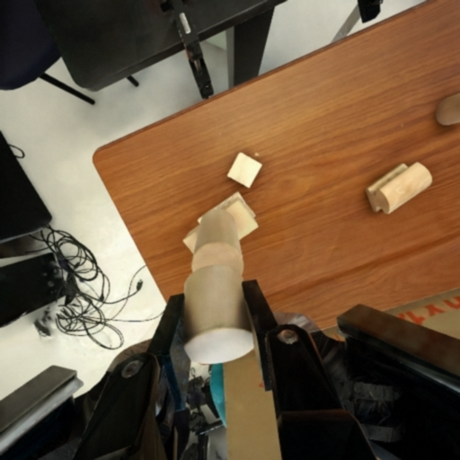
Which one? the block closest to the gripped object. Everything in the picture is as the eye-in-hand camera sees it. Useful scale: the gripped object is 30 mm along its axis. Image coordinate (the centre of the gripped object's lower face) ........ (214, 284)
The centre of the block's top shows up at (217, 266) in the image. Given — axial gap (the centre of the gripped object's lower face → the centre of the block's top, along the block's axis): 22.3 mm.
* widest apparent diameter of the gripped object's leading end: 59 px
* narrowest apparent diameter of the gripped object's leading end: 37 px
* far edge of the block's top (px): (213, 290)
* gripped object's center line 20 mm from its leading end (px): (217, 323)
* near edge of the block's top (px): (221, 241)
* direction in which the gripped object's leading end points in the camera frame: [-0.14, -0.61, 0.78]
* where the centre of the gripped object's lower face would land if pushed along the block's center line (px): (217, 265)

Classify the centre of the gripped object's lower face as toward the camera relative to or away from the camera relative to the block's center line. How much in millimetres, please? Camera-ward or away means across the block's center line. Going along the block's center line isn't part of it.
0.7 mm toward

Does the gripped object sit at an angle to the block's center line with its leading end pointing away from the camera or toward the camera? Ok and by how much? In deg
22° toward

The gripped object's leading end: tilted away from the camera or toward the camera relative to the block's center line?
toward

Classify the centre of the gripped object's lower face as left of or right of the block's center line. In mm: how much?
0.2 mm left
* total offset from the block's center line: 0.7 mm
